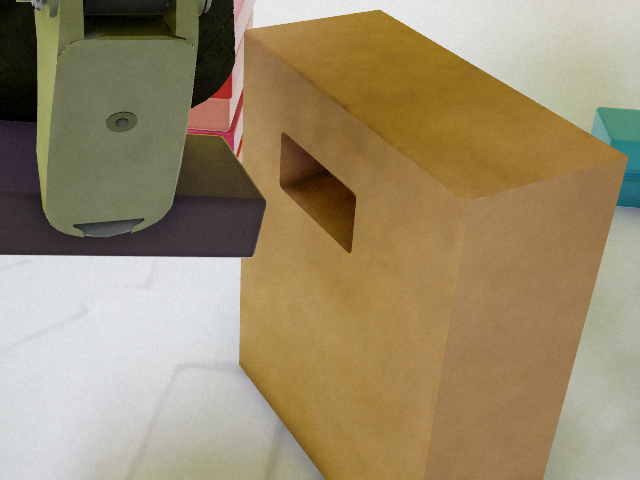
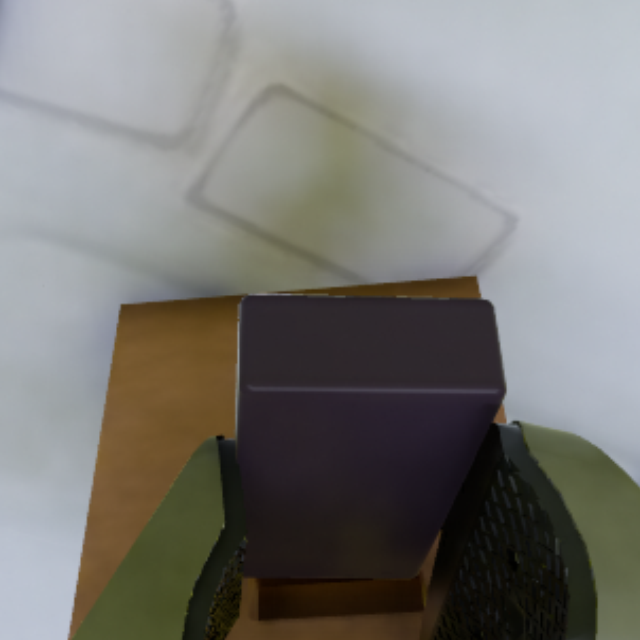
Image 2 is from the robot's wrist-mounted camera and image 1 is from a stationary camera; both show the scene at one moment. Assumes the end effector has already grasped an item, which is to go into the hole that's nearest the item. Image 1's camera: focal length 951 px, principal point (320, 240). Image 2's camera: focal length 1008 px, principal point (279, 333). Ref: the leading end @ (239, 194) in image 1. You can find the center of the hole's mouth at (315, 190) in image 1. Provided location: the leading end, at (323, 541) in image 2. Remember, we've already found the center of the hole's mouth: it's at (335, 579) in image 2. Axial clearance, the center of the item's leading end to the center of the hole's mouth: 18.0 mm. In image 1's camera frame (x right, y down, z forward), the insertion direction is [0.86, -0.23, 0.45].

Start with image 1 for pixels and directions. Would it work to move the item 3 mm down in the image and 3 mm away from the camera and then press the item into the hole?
No. Swing the item's back end 15° down in the image, pivoting on its leading end. Then make that move, and slide it straight in.

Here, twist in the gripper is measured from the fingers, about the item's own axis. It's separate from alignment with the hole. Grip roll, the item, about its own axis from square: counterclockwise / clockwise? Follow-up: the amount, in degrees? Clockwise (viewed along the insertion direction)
counterclockwise, 2°

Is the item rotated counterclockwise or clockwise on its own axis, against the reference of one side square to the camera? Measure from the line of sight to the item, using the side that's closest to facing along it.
clockwise
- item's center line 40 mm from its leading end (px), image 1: (31, 185)
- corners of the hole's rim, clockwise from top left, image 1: (281, 129), (356, 195), (351, 255), (279, 186)
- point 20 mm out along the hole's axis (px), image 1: (228, 211)
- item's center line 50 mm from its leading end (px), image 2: (361, 384)
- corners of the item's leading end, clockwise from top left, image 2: (232, 503), (411, 504), (418, 581), (231, 580)
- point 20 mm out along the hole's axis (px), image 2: (327, 513)
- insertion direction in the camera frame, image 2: [0.11, 0.70, 0.71]
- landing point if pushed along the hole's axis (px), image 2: (331, 599)
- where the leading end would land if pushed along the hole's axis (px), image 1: (318, 176)
